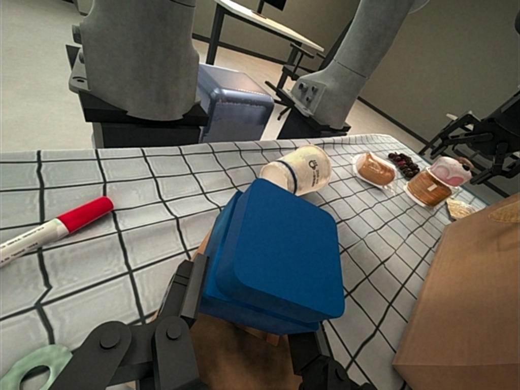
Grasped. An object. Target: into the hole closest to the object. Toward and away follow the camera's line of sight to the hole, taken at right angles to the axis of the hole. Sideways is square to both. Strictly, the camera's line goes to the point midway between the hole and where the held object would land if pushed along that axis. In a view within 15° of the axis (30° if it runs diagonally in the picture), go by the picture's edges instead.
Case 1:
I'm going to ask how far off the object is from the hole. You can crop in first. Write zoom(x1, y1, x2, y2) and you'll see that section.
zoom(120, 150, 360, 390)
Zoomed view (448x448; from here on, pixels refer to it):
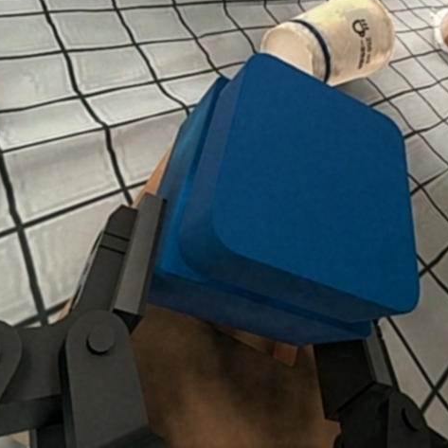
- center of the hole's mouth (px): [239, 241]
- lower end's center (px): [235, 225]
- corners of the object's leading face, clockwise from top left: [181, 122], [311, 180], [298, 347], [119, 295]
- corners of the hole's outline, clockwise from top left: [199, 149], [323, 212], [293, 367], [123, 282]
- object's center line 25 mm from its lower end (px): [269, 204]
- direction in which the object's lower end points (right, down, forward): [-0.49, 0.52, 0.70]
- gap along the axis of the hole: 1.57 cm
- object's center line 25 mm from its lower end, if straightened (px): [259, 191]
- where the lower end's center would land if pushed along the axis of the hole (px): [222, 244]
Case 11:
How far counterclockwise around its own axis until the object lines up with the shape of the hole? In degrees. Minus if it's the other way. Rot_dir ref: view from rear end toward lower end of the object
-12
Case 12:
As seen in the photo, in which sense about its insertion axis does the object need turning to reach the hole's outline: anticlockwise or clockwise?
clockwise
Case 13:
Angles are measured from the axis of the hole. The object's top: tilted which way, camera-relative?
Toward the camera.
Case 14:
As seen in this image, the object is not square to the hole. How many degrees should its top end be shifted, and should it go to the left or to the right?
12 degrees, to the left
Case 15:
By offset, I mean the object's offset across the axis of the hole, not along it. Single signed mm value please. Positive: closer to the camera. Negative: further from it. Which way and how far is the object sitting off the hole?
5.8
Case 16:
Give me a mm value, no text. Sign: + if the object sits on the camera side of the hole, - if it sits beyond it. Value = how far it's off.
5.8
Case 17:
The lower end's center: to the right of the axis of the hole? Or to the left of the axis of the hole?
left
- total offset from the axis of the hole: 0.76 cm
